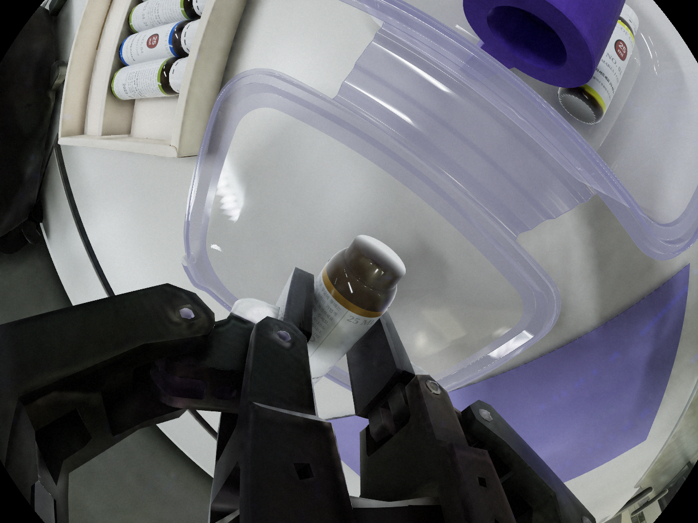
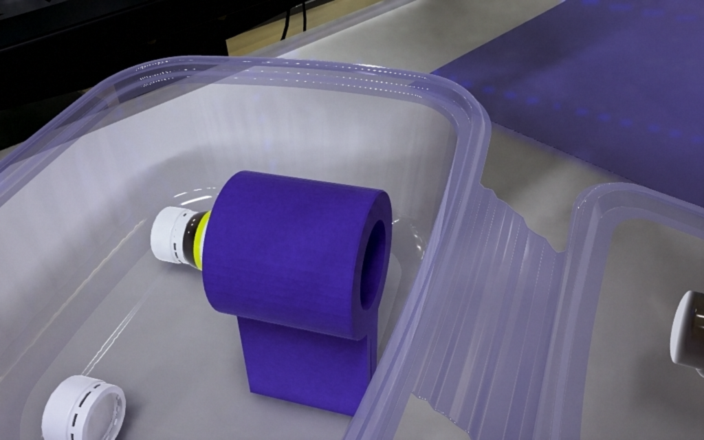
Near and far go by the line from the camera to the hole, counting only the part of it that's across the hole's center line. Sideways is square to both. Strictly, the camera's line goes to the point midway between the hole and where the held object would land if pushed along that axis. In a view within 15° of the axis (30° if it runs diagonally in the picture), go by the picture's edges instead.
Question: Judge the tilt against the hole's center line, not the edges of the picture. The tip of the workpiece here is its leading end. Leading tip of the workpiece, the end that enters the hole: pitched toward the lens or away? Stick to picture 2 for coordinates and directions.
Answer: Toward the lens

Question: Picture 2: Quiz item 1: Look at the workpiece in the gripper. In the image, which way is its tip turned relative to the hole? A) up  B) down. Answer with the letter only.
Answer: A

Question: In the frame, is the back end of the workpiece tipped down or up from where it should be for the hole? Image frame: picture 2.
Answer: down

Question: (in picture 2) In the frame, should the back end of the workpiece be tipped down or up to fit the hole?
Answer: up

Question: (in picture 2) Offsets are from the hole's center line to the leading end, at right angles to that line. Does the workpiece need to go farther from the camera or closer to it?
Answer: Closer to the camera, by 2.7 mm.

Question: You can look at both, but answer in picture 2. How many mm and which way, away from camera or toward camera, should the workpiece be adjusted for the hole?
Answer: 2.7 mm toward the camera.

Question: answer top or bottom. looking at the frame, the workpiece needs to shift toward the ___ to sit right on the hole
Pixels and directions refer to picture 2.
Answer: top

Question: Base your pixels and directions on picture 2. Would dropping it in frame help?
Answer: No
